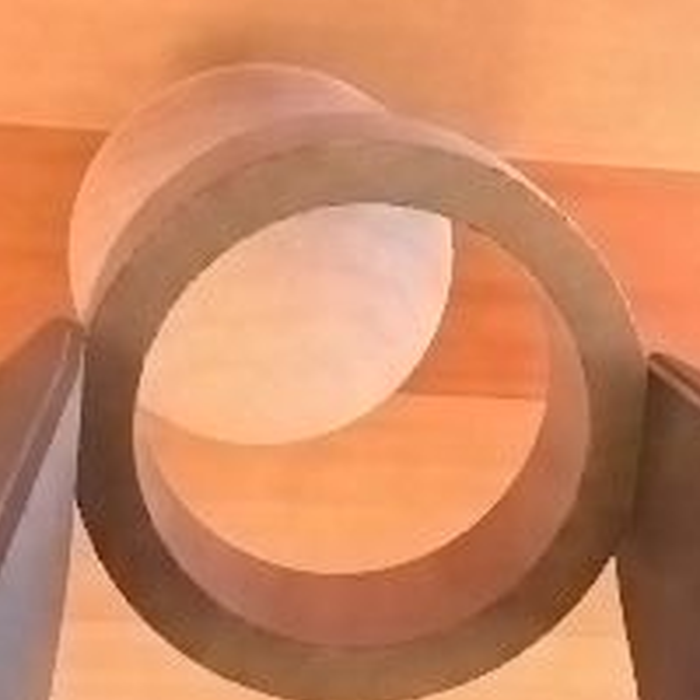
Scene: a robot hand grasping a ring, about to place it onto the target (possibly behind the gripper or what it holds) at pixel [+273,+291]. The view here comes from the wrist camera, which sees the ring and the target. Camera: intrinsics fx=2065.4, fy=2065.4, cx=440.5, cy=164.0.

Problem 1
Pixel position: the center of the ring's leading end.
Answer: (345, 374)
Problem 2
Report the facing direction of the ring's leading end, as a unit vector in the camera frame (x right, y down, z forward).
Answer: [-0.13, -0.15, 0.98]
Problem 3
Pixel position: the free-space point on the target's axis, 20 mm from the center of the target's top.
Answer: (287, 338)
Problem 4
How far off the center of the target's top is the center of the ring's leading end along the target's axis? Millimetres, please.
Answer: Unclear from nearly end-on: probably 25 to 46 mm. A look from the side would help.
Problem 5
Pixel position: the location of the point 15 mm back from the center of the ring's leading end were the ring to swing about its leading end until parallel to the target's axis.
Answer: (366, 427)
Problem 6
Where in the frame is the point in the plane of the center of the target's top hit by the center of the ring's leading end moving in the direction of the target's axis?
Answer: (302, 265)
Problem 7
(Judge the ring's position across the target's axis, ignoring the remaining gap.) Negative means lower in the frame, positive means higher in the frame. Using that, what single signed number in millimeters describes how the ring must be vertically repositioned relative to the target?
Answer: -2.6 mm
